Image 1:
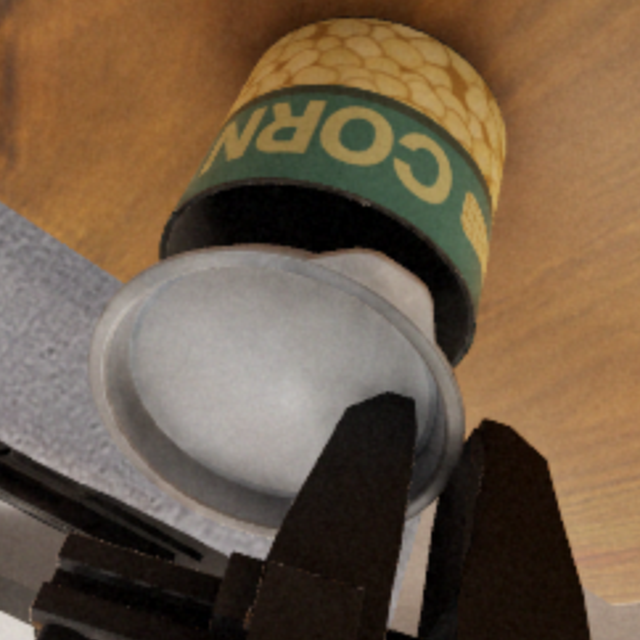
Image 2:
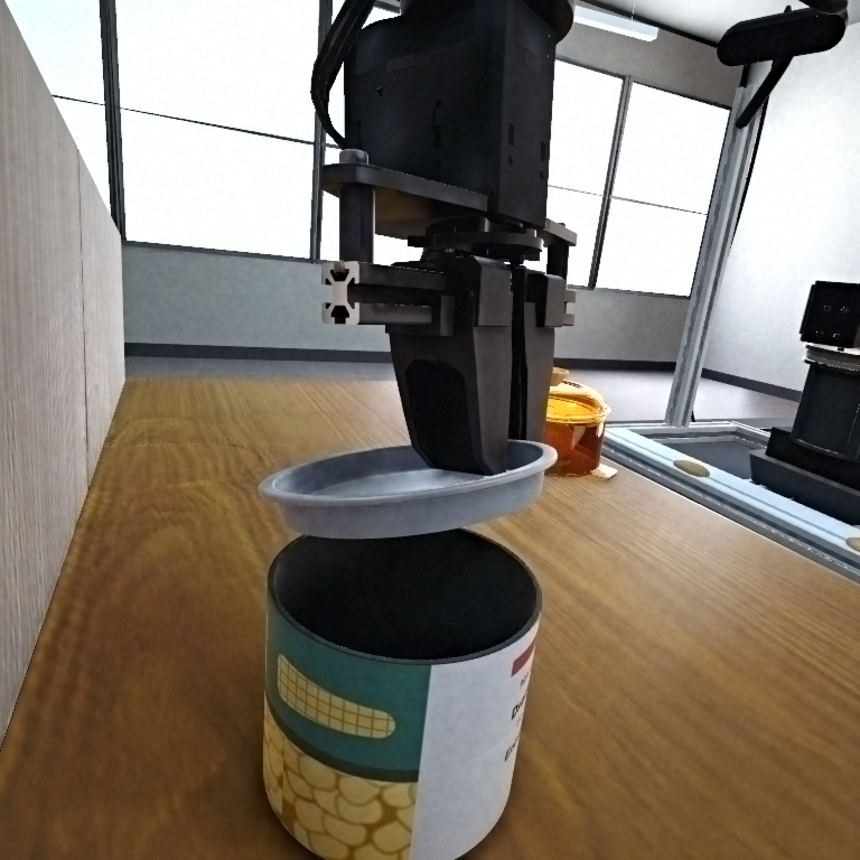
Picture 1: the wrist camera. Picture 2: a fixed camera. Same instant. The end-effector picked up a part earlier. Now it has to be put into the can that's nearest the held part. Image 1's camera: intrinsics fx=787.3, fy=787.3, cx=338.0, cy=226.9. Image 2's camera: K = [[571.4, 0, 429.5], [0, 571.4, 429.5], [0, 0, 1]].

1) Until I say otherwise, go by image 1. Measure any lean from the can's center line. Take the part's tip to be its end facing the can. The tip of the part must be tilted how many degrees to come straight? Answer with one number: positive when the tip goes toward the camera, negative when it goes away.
+15°
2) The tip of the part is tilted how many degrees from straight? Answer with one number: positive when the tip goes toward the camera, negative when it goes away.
-15°
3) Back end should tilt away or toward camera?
away
